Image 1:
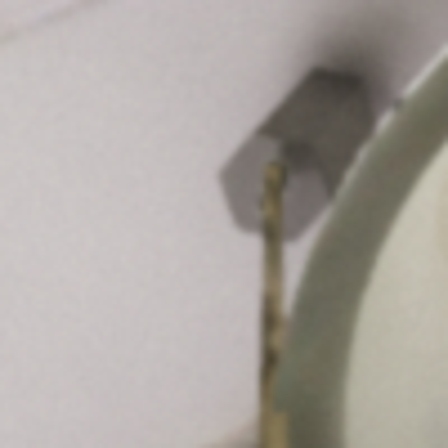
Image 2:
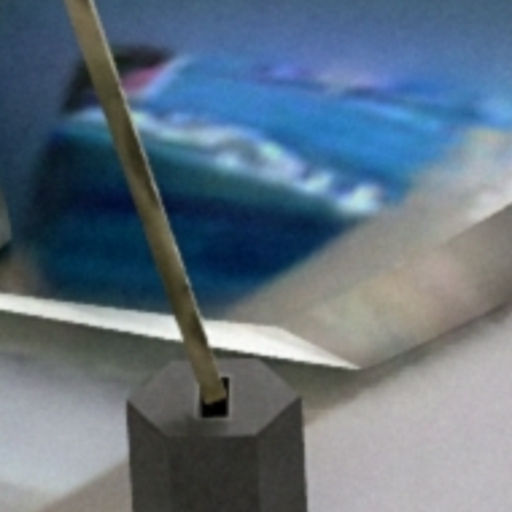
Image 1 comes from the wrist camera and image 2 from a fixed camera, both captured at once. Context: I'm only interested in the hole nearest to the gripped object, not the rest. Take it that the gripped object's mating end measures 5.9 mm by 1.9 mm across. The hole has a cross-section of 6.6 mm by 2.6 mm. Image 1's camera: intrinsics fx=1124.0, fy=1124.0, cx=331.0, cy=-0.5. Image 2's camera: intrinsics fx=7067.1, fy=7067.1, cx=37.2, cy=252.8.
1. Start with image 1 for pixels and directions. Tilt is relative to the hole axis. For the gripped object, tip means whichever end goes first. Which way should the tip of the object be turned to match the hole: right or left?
Right

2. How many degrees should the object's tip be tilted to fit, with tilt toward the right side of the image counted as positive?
13°

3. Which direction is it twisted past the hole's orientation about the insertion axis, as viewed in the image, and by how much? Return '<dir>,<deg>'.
counterclockwise,9

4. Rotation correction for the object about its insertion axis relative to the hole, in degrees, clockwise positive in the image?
+9

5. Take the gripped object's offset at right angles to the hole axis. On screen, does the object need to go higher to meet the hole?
No

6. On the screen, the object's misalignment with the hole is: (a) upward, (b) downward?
(a) upward

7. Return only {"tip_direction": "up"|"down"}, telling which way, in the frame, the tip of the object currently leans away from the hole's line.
{"tip_direction": "up"}

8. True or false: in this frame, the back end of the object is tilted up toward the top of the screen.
False
